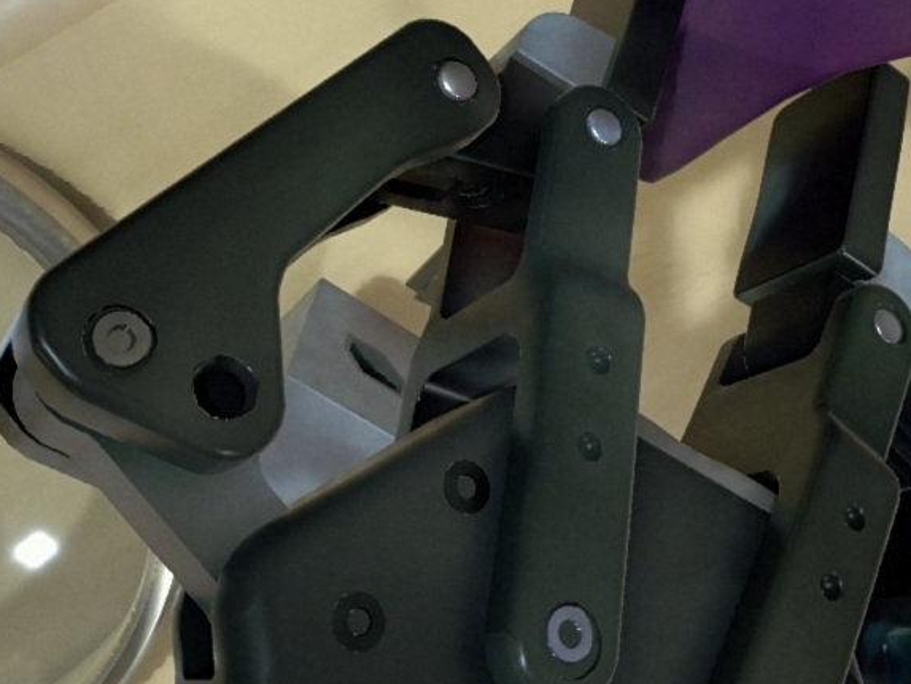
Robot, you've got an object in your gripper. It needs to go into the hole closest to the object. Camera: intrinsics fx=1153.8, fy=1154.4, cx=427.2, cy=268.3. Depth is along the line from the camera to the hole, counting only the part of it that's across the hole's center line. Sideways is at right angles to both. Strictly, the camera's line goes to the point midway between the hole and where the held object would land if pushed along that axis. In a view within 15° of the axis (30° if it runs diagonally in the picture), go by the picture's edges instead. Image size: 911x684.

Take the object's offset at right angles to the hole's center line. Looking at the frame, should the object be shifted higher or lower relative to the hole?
Lower

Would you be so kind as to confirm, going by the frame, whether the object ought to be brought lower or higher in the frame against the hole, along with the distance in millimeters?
Lower, 4.7 mm

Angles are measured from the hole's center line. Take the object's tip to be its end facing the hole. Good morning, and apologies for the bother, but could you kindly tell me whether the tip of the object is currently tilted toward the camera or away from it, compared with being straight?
Away

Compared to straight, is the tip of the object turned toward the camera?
No
